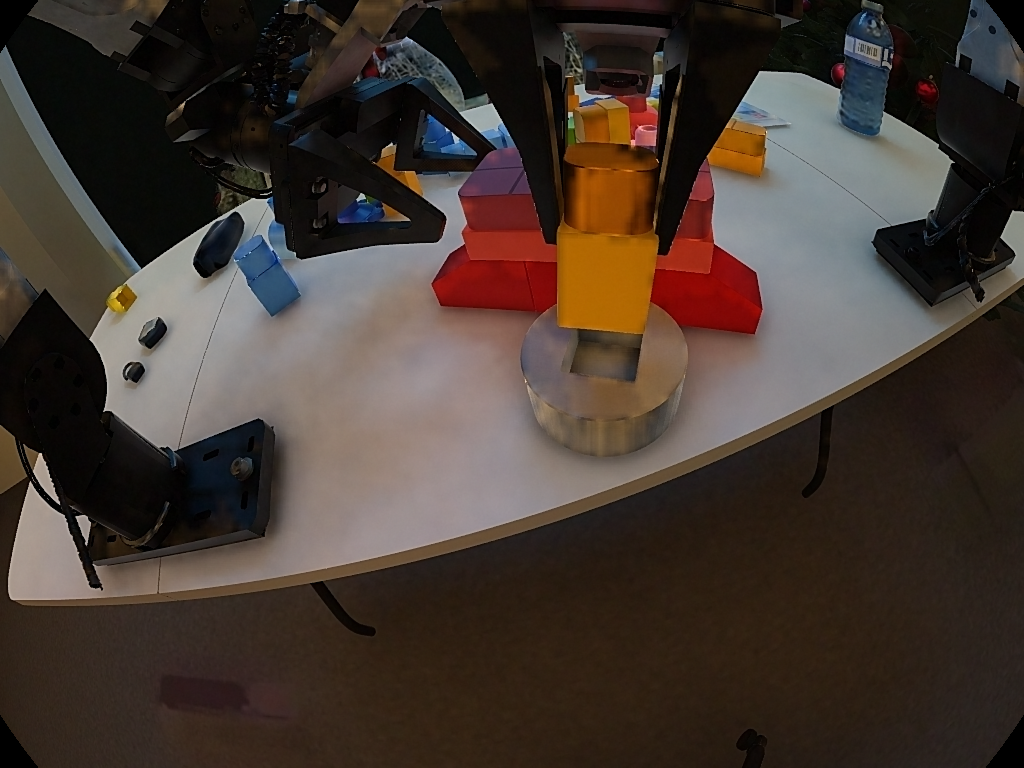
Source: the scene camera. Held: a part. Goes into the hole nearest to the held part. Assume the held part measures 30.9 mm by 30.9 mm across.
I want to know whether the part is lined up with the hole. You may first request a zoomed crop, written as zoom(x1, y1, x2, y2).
zoom(400, 110, 780, 490)
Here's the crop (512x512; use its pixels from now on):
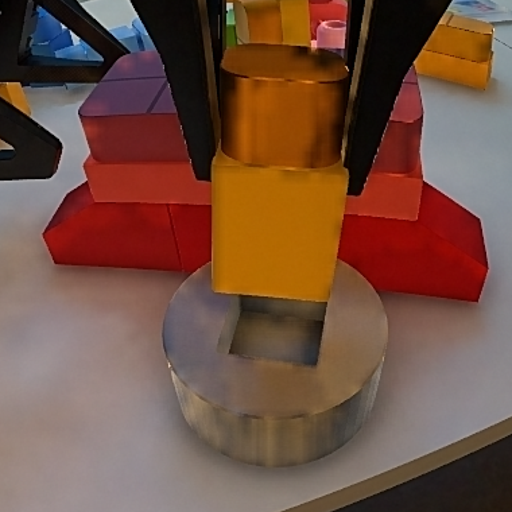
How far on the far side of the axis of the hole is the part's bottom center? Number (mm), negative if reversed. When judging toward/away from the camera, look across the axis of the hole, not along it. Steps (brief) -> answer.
Bottom at (272, 261), hole at (274, 319)
Gap along the axis ≈ 27.6 mm
Pushed straight in, it lands at (275, 325)
Its miss has a component of 5.6 px to the near side
Scale that way ≈ 2.4 px/mm
Offset = 5.6 / 2.4 = 2.3 mm
Final answer: -2.3
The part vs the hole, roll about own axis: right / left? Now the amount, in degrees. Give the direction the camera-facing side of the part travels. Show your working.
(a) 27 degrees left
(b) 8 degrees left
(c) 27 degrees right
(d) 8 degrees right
Across its bottom, its midline runs from (218, 257) to (327, 267)
Matched to the hole, that would run from (219, 253) to (327, 271)
So it's rolled about 8° right
Final answer: d
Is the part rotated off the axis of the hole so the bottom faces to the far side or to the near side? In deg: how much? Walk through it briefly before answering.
If it were straight, the part would be seen about 47° from end-on
It's seen about 53° from end-on
Its back end leans 53 - 47 = 6° to the far side, so its bottom points to the near side
Final answer: Near side, 6 degrees
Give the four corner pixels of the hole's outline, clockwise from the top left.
(237, 279), (329, 290), (316, 366), (214, 352)
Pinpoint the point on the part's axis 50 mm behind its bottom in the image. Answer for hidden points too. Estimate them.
(283, 92)
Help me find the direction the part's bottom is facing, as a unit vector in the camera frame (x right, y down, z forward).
[0.07, 0.67, 0.74]
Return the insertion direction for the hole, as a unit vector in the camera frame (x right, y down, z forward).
[0.20, 0.58, 0.79]
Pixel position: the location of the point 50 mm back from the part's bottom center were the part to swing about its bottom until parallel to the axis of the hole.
(260, 101)
